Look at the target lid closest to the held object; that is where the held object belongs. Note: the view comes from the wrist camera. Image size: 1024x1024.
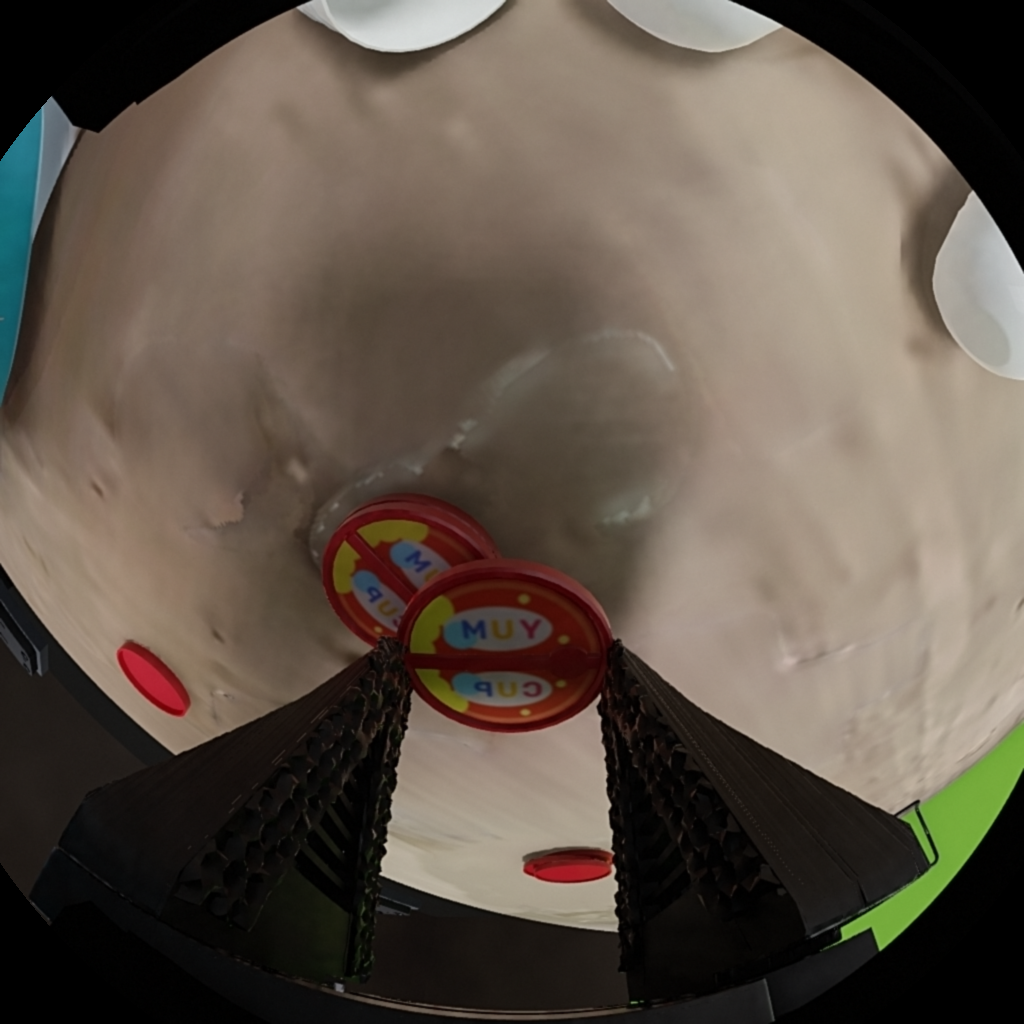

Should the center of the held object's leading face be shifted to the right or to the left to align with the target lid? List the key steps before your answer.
Leading end at [504, 652], target lid at [408, 597]
Gap along the axis ≈ 13.4 mm
Pushed straight on, it lands at [508, 616]
Its miss has a component of 102.6 px to the right
Scale that way ≈ 3.9 px/mm
Offset = 102.6 / 3.9 = 26.3 mm
Answer: left
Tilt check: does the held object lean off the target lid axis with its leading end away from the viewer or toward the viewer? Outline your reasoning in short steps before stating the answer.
If it were straight, the held object would be seen about 45° from end-on
It's seen about 40° from end-on
Its rear end leans 45 - 40 = 5° toward the viewer, so its leading end points away from the viewer
Answer: away
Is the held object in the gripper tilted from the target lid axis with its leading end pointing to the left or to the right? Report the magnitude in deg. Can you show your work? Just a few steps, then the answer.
Leading end at [504, 652]
10 mm back along its center line: [501, 682]
If it were straight, that would be at [501, 685]
The difference has a component of 0.8 px to the left
At about 4.63 px/mm, that's 0.8 / 4.63 = 0.2 mm
Its rear end leans asin(0.2 / 10) = 1° that way, so its leading end points to the right
Answer: 1 deg right
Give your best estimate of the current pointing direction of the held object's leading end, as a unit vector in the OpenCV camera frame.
[0.05, -0.36, 0.93]
